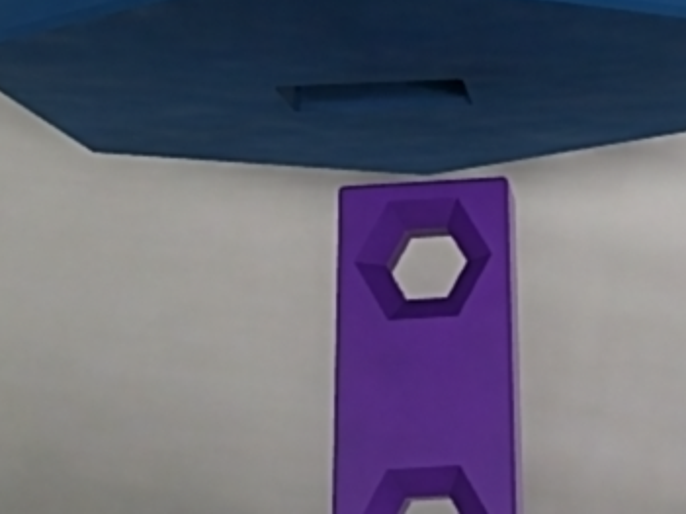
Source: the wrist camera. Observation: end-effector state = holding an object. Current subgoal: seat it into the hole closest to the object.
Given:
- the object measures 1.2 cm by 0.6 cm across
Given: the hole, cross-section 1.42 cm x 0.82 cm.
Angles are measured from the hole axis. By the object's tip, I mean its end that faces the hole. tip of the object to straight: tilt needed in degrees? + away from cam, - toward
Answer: -4°
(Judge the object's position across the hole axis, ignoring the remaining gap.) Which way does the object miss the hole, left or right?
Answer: right
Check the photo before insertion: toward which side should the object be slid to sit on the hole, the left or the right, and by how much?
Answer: The left, 3.9 mm
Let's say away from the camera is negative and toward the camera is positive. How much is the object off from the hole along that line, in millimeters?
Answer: +6.5 mm
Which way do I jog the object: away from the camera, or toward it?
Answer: away
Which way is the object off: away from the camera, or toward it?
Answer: toward
